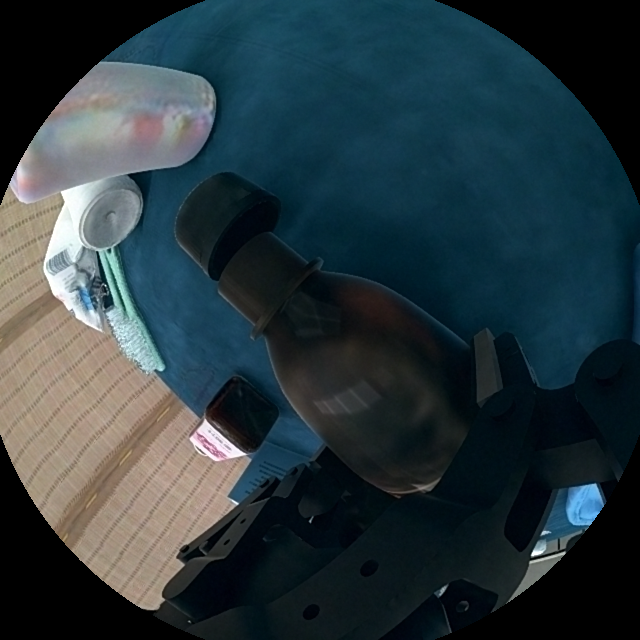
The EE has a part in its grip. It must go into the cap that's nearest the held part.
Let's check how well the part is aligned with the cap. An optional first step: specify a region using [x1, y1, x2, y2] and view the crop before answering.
[160, 150, 500, 490]
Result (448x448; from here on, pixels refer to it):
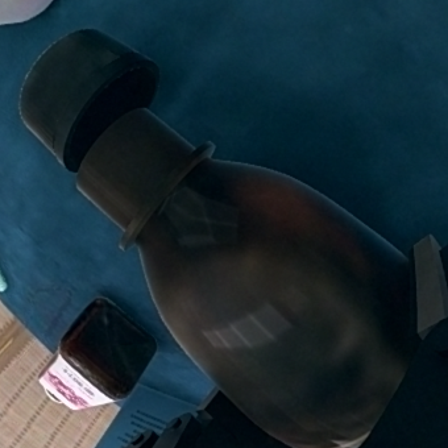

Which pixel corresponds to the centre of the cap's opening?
[115, 119]

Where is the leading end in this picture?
[114, 150]

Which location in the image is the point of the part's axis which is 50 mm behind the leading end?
[271, 287]

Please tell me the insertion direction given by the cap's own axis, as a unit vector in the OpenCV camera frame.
[-0.77, -0.64, -0.04]

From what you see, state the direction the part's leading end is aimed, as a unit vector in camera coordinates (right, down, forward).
[-0.75, -0.66, -0.05]

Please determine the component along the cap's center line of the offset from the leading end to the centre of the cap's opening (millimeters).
3.2 mm

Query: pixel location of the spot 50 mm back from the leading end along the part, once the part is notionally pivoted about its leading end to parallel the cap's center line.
[274, 284]

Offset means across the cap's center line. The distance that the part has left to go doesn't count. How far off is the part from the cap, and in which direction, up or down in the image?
5.7 mm down

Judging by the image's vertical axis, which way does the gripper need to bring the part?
Up

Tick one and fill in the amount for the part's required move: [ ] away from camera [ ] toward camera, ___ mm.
Toward camera, 4.3 mm

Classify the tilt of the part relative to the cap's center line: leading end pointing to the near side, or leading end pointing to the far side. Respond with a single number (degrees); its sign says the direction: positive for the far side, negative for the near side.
-1
